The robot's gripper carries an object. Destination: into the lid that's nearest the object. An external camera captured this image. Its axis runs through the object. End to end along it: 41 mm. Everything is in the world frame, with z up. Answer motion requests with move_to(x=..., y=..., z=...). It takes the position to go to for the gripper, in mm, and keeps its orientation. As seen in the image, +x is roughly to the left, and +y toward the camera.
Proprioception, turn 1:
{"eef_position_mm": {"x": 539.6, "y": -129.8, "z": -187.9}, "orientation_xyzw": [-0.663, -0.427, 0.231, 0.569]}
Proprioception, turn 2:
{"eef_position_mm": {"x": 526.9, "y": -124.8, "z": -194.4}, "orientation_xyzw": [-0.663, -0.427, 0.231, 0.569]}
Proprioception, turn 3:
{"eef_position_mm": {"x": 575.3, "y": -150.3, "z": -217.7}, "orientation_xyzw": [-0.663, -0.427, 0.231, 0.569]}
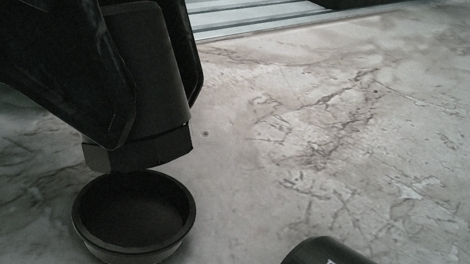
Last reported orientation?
[-0.663, -0.427, 0.231, 0.569]
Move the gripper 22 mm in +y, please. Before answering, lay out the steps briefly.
Now at {"x": 575.3, "y": -150.3, "z": -217.7}
Move by {"x": 0.0, "y": 22.0, "z": 0.0}
x: 575.3 + 0.0 = 575.3
y: -150.3 + 22.0 = -128.3
z: -217.7 + 0.0 = -217.7
So: move_to(x=575.3, y=-128.3, z=-217.7)
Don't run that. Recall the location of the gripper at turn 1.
{"x": 539.6, "y": -129.8, "z": -187.9}
